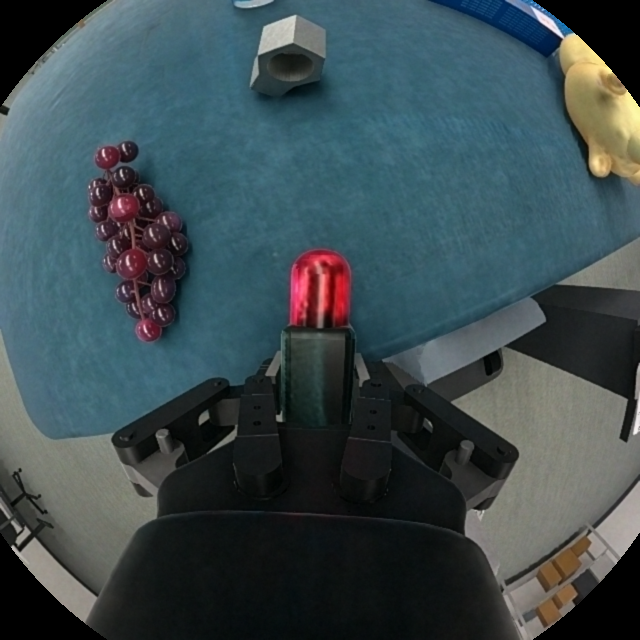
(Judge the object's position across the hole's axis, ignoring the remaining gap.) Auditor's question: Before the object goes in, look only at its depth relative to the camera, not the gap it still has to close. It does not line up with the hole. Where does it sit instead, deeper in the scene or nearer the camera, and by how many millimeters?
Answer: Nearer the camera, 4.7 mm

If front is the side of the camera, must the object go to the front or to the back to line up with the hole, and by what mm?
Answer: To the back, 4.7 mm.

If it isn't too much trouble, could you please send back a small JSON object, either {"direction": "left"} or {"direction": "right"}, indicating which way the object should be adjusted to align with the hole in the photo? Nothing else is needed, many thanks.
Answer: {"direction": "left"}

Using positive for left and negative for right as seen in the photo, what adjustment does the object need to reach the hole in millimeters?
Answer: +21.7 mm

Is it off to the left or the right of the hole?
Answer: right
